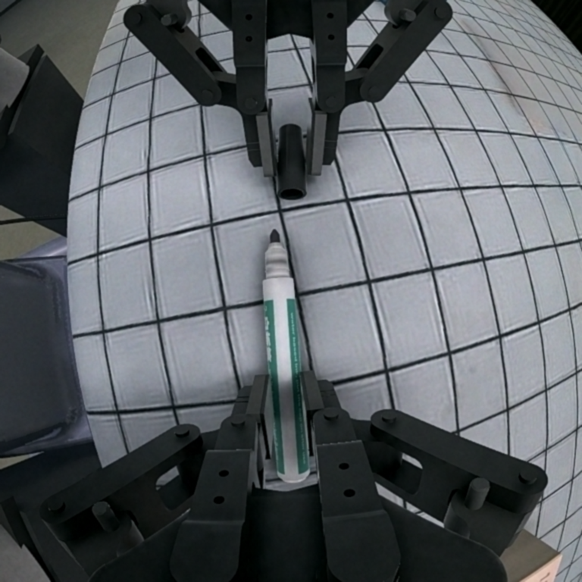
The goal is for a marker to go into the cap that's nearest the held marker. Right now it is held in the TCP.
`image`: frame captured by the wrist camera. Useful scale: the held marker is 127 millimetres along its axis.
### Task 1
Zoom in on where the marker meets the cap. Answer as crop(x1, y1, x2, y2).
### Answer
crop(210, 180, 340, 310)
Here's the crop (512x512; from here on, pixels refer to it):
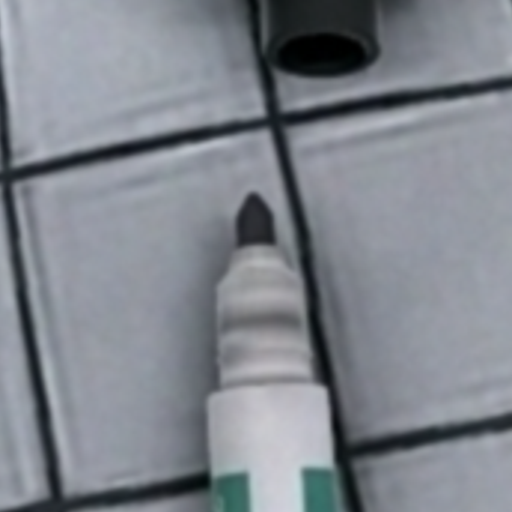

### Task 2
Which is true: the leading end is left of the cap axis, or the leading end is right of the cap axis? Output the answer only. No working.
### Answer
Left

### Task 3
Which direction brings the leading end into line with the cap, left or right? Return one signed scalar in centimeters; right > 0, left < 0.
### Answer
0.93

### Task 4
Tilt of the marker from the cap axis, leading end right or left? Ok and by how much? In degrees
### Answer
3.4 deg left

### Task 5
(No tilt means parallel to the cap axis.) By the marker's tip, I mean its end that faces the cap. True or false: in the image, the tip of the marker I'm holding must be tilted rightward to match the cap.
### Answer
True

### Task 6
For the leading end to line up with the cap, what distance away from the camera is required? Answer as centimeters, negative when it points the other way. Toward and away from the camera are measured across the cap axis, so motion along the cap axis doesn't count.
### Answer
0.06

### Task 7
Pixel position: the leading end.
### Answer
(253, 193)

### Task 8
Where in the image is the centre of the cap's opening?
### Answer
(322, 54)

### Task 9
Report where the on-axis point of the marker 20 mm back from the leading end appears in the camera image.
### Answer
(263, 346)

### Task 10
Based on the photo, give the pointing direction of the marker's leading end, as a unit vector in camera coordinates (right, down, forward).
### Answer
[-0.08, -0.99, 0.13]

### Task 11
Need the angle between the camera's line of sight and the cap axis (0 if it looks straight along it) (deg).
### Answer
63.2

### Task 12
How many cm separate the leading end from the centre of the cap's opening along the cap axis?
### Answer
1.99 cm

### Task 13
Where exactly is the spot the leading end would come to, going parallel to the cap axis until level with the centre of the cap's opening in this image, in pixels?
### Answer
(252, 53)
